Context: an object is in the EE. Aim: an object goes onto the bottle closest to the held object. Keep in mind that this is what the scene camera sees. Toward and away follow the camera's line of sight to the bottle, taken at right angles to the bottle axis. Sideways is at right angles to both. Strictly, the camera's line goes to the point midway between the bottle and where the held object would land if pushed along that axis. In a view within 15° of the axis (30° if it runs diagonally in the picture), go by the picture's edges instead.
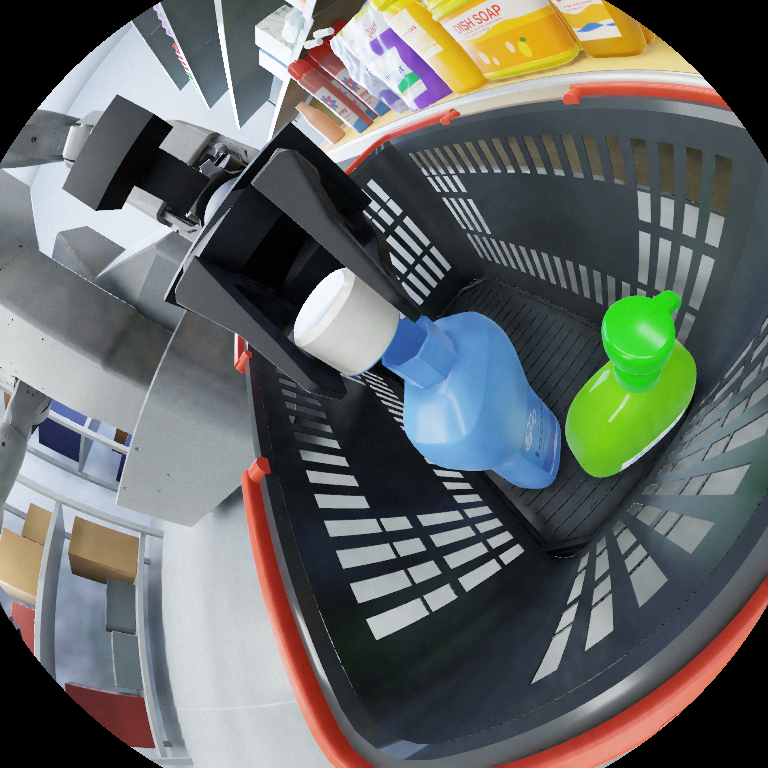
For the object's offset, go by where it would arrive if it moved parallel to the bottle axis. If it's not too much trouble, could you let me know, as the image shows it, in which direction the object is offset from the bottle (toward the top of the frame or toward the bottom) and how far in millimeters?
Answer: Toward the bottom of the frame, 7 mm
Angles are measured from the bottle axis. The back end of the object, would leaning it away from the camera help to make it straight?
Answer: No
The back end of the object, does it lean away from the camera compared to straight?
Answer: Yes
